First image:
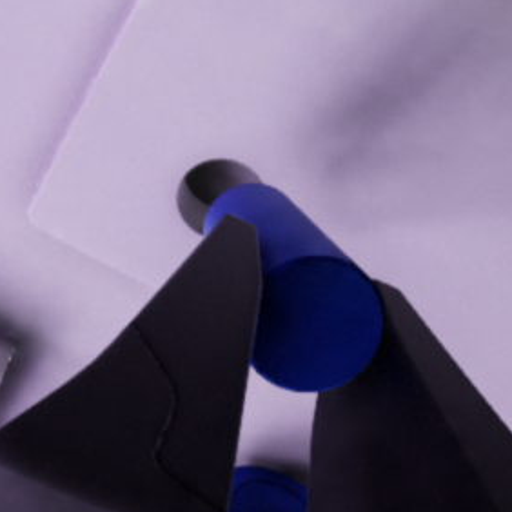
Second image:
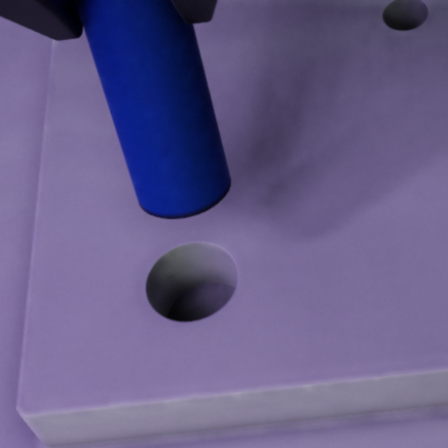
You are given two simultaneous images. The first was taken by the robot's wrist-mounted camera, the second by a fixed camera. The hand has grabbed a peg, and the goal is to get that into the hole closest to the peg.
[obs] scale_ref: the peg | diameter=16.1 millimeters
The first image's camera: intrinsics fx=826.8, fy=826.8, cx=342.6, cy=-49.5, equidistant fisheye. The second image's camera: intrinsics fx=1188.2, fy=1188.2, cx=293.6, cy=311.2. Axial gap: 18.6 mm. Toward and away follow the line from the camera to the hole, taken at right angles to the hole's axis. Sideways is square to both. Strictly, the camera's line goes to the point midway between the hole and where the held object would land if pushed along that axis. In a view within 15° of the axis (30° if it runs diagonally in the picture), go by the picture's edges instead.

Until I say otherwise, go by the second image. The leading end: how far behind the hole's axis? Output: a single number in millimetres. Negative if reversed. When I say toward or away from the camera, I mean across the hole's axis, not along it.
+4.3

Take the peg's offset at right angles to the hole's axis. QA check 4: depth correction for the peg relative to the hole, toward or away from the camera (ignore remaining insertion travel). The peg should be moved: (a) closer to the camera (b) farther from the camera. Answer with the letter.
a

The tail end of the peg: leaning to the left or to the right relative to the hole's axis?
right

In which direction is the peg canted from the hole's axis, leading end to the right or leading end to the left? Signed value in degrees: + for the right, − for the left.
-5

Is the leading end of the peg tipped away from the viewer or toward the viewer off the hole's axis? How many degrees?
15° toward

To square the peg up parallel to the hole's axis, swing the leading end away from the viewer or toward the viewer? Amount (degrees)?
15° away
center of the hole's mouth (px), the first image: (222, 200)
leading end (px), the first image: (252, 230)
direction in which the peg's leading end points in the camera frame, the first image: [-0.24, 0.11, 0.96]
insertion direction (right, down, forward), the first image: [-0.10, -0.13, 0.99]
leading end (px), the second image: (185, 191)
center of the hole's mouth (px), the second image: (191, 280)
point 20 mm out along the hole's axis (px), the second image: (163, 215)
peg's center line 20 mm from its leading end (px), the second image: (156, 90)
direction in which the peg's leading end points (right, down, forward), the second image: [0.16, 0.74, 0.66]
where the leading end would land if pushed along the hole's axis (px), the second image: (209, 252)
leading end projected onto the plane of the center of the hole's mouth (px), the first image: (252, 184)

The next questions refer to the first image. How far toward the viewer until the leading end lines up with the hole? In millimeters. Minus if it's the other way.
-3.7
